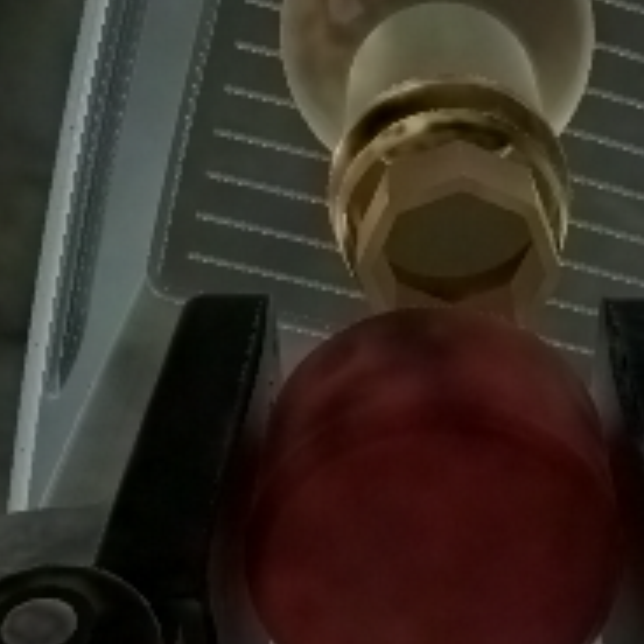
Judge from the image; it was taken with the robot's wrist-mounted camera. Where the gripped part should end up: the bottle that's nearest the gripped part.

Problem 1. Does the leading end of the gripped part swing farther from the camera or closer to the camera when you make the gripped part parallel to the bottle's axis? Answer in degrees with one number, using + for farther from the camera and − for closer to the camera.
0

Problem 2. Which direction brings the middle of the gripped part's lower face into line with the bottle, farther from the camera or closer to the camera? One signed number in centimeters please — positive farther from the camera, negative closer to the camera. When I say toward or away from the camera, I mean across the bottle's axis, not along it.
0.27

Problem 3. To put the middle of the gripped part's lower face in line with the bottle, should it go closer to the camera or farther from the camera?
farther

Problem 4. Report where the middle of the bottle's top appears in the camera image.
(457, 272)

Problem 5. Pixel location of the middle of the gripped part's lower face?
(434, 461)

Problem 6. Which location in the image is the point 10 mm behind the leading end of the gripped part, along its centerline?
(437, 545)

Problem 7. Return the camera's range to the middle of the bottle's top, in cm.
13.1 cm

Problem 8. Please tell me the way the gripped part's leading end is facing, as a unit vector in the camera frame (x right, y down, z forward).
[-0.06, -0.54, 0.84]

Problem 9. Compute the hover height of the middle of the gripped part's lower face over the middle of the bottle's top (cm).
3.71 cm

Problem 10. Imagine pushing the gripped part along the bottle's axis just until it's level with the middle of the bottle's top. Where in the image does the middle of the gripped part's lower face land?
(428, 248)

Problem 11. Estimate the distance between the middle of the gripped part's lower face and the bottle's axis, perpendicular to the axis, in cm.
0.38 cm
